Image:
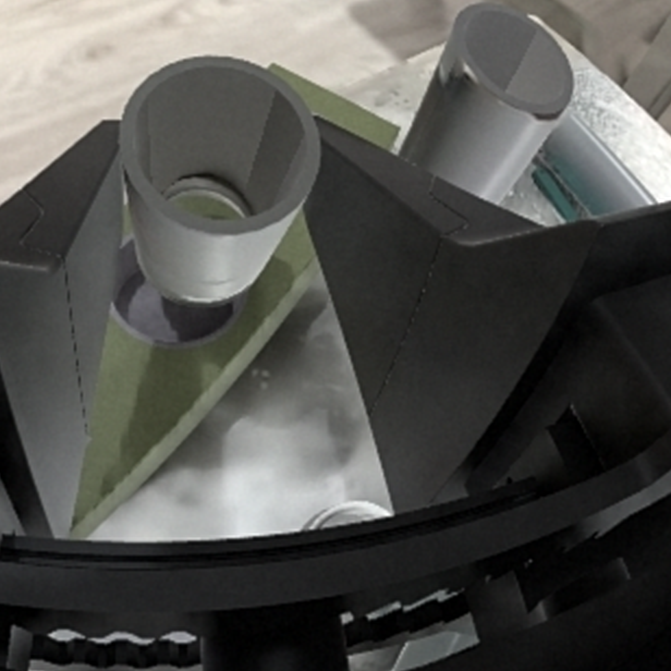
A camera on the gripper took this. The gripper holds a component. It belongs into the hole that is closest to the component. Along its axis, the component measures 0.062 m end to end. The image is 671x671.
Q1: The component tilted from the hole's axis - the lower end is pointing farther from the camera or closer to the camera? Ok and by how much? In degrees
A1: farther, 14°

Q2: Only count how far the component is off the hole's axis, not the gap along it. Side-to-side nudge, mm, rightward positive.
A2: -6.1 mm

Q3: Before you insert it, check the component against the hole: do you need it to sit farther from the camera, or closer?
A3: Closer

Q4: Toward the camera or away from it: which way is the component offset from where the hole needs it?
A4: Away

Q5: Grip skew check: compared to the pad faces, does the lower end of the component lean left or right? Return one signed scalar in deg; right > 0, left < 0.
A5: 2

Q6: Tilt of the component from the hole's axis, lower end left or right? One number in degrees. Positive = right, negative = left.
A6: -1
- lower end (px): [199, 246]
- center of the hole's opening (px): [174, 281]
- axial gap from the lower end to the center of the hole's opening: 7.7 mm
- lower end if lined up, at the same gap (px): [174, 268]
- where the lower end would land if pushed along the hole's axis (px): [198, 260]
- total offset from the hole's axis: 9.3 mm
